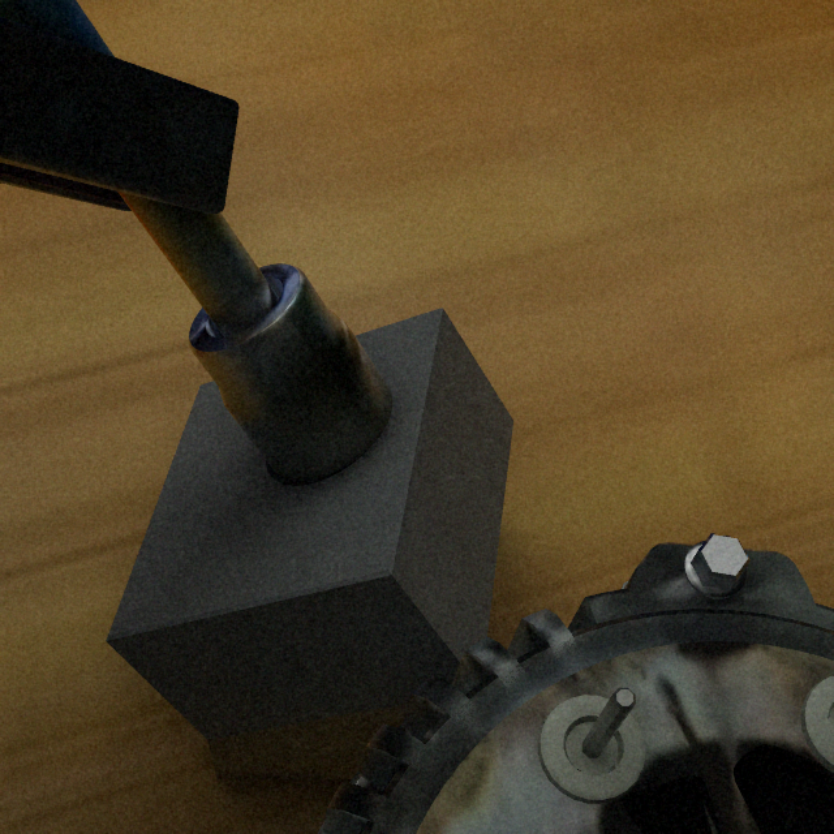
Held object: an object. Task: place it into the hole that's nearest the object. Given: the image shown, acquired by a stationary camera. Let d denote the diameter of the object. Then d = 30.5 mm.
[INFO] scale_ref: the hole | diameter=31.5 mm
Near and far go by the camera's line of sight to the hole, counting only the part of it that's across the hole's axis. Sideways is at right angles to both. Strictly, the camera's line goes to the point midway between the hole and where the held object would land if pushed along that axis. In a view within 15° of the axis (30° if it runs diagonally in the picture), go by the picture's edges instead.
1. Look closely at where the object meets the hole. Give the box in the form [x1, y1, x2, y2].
[10, 130, 480, 600]
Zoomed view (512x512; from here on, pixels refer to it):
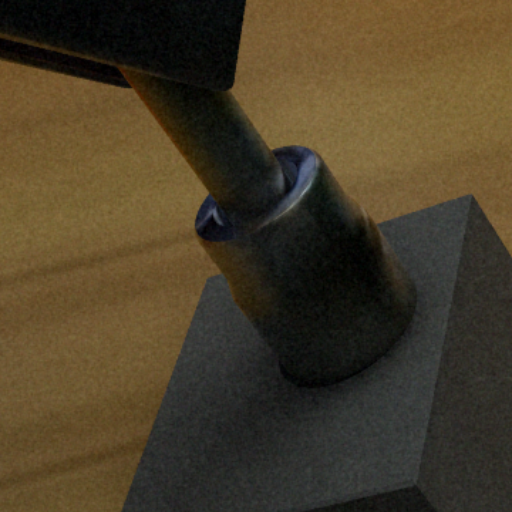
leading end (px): x=350, y=326
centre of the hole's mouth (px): x=346, y=327
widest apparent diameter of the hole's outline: 158 px
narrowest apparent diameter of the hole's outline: 87 px
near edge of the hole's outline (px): x=373, y=363
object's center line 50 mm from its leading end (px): x=213, y=134
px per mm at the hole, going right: 5.0
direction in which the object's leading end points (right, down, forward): [0.46, 0.69, 0.56]
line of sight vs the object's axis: 57°
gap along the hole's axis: 0.6 mm
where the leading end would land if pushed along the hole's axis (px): x=352, y=328
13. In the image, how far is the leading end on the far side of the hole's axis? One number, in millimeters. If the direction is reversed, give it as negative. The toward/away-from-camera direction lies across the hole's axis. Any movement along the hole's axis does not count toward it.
-1.6
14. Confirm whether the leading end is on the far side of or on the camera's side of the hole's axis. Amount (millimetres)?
camera's side, 1.6 mm
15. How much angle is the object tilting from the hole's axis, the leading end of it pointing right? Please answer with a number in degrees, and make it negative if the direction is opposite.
-1
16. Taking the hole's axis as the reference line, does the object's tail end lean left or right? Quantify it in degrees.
right, 1°
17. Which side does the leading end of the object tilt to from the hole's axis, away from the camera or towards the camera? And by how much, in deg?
towards, 1°
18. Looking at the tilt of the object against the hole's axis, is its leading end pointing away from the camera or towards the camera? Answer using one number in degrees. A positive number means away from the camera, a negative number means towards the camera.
-1
